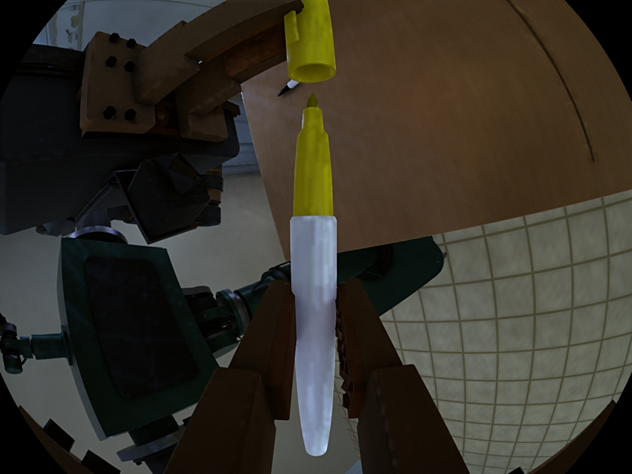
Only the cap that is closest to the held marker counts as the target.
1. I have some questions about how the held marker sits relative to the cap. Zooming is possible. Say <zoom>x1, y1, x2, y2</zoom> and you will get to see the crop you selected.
<zoom>250, 50, 380, 180</zoom>
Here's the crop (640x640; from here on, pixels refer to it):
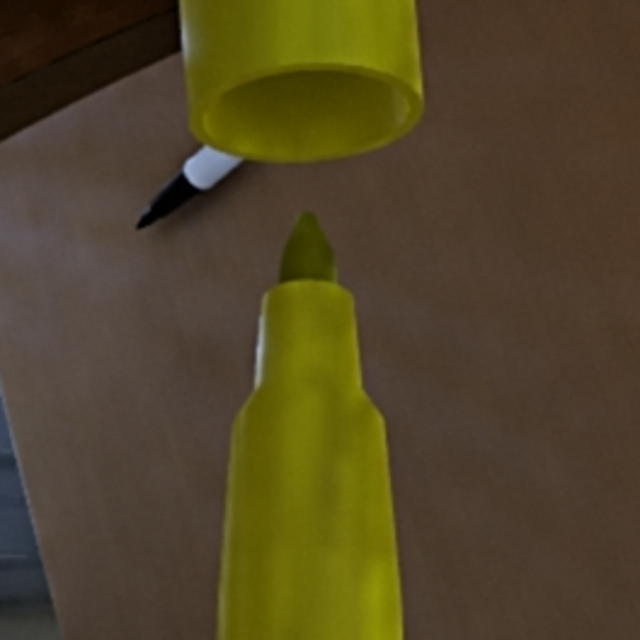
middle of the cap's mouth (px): (305, 116)
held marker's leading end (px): (307, 215)
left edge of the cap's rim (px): (202, 125)
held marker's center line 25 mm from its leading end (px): (309, 615)
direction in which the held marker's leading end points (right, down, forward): [-0.01, -1.00, -0.04]
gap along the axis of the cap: 4.8 mm
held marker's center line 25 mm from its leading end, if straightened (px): (337, 624)
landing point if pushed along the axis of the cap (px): (301, 146)
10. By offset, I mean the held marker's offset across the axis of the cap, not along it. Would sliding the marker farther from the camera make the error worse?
Yes
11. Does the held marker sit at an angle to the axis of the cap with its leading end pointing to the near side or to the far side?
far side
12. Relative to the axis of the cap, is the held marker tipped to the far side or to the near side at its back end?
near side
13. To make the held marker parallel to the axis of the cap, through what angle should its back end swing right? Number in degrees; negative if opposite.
3
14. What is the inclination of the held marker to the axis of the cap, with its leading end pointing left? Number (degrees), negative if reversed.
-3
